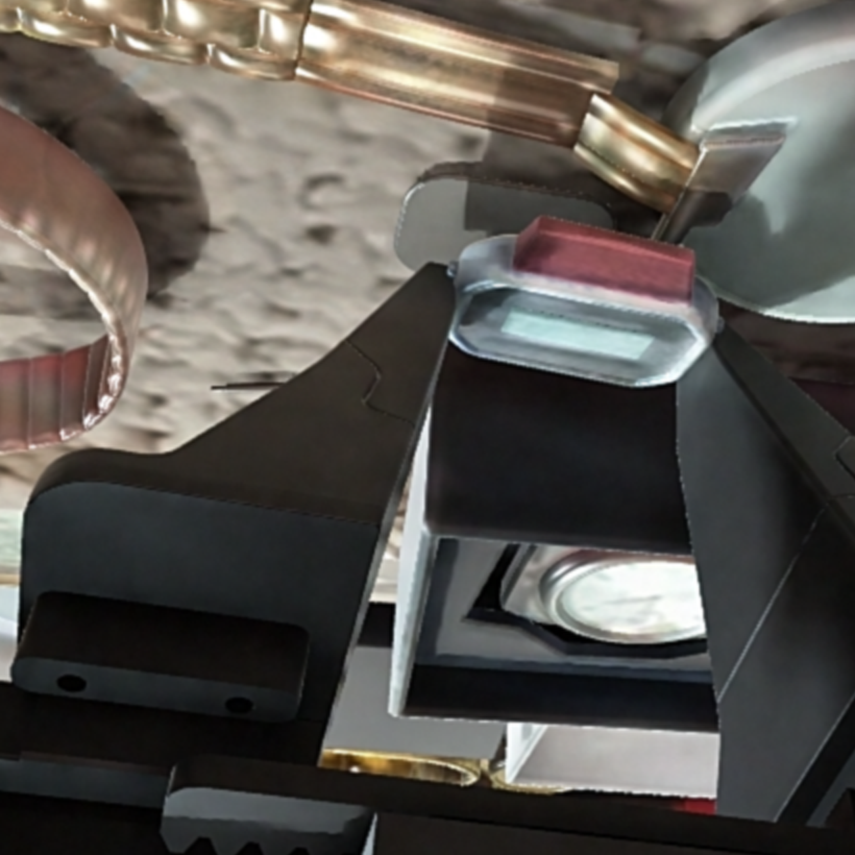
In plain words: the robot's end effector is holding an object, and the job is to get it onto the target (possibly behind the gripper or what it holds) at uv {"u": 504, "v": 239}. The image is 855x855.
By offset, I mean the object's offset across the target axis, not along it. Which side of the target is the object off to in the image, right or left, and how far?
Right, 10.7 mm
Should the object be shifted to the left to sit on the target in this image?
Yes
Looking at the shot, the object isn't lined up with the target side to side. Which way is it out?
Right
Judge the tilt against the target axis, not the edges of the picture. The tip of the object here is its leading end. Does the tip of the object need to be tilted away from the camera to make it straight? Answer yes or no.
yes
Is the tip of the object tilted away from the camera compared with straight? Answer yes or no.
no
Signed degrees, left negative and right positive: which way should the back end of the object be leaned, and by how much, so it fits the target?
+7°
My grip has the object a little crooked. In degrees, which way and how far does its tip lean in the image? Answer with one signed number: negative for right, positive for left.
-7°
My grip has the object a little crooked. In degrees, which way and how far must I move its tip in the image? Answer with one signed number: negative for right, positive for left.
7°
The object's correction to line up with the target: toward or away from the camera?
Away
